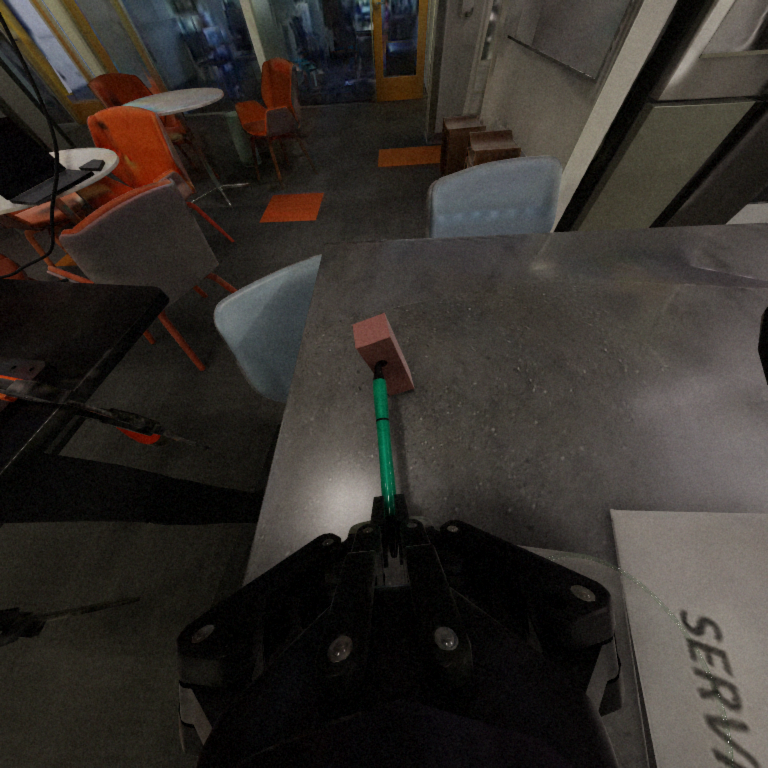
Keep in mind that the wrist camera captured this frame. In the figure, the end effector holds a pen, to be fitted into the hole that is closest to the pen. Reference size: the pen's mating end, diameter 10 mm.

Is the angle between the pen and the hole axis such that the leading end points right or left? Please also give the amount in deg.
4° right
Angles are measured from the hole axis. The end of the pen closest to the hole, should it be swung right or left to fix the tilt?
It should be swung left.
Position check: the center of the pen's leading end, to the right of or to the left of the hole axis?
Left
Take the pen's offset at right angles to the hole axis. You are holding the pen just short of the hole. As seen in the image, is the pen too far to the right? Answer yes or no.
No
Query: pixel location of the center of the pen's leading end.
(377, 365)
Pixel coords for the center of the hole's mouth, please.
(381, 363)
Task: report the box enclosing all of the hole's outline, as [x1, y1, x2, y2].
[375, 360, 387, 367]
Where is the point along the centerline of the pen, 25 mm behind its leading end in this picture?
(379, 389)
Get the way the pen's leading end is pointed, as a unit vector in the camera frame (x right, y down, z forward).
[-0.08, -0.86, 0.50]
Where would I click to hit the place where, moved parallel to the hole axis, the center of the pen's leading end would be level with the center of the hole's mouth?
(377, 364)
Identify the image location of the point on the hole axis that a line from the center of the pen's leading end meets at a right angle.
(381, 364)
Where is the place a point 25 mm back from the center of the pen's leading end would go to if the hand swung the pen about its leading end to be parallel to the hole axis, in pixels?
(382, 389)
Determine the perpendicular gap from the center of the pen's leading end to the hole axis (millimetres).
3.7
